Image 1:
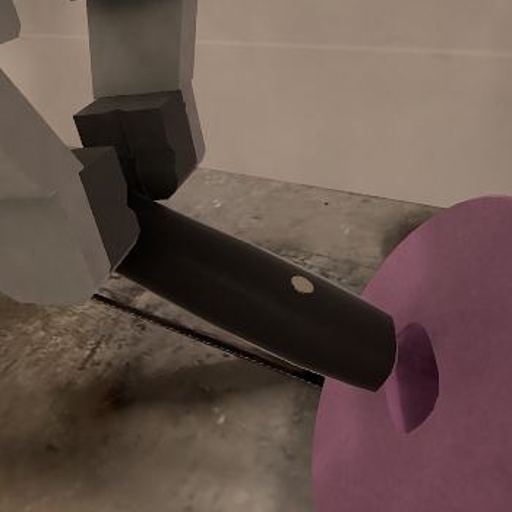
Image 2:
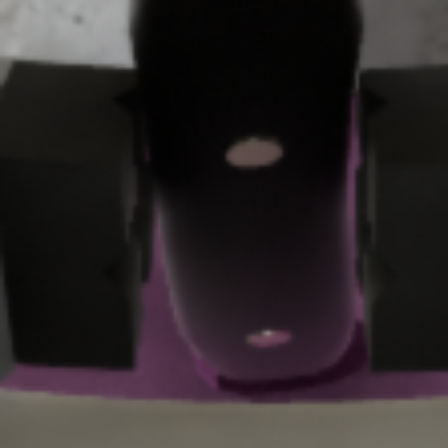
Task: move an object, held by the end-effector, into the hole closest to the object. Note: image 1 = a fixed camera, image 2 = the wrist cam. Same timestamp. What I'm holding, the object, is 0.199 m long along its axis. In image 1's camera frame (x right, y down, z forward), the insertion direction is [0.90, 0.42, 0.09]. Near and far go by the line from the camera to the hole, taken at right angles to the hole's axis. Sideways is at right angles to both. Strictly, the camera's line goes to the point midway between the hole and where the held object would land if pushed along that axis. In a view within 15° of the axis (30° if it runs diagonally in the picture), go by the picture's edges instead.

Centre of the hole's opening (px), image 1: (408, 373)
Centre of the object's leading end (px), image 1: (389, 358)
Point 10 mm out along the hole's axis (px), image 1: (359, 351)
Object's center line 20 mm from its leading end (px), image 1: (285, 306)
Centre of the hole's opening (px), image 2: (281, 337)
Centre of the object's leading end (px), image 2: (268, 344)
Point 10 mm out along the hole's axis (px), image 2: (269, 316)
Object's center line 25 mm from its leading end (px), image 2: (264, 265)
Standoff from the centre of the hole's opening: 5.4 mm
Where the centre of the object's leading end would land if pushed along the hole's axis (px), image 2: (275, 355)
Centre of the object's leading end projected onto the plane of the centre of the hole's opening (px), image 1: (417, 370)
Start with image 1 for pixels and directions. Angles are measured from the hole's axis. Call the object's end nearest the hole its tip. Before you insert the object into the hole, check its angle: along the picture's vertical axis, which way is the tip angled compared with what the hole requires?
Down
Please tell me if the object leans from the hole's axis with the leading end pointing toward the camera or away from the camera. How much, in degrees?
8° toward
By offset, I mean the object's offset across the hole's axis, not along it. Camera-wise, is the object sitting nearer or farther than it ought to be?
nearer
